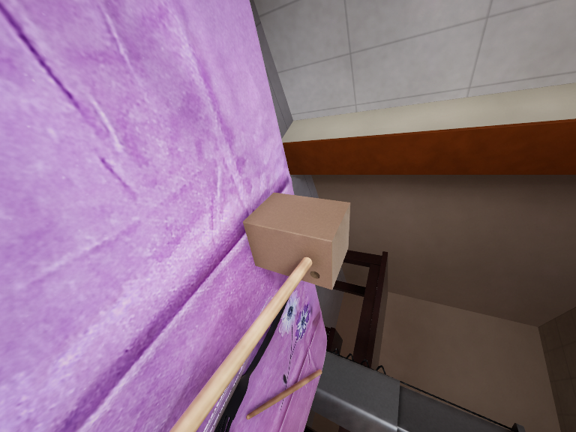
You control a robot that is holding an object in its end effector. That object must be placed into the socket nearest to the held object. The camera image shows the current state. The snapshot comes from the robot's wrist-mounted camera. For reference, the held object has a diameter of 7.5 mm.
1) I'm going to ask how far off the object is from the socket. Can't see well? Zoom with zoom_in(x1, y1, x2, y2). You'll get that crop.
zoom_in(250, 210, 350, 310)
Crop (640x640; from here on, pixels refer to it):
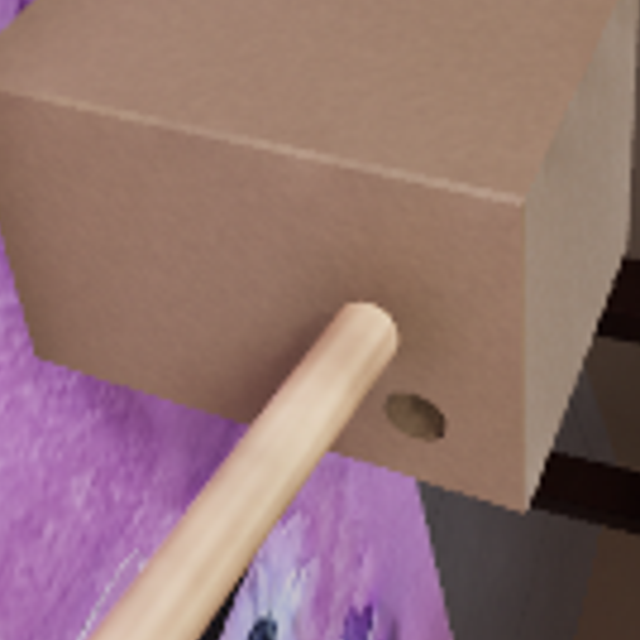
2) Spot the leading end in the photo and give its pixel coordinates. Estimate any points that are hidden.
x=370, y=327
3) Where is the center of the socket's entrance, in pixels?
x=415, y=416
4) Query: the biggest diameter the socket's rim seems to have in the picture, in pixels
69
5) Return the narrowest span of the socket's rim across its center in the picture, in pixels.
40
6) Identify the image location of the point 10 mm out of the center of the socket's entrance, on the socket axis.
x=385, y=478
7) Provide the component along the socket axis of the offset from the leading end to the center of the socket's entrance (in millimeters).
4.3
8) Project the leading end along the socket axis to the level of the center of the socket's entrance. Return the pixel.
x=383, y=302
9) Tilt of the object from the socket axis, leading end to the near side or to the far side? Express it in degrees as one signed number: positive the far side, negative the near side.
+8
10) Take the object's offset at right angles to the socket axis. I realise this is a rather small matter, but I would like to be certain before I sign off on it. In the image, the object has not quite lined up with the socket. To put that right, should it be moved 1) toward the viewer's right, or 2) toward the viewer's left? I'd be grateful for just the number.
1
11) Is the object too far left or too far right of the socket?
left
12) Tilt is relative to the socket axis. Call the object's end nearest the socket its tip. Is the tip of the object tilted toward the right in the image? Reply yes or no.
yes
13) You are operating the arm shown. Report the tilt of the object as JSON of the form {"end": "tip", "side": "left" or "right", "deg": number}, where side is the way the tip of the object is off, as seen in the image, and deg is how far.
{"end": "tip", "side": "right", "deg": 5}
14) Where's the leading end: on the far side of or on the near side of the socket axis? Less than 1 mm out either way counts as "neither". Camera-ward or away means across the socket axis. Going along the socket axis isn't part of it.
near side
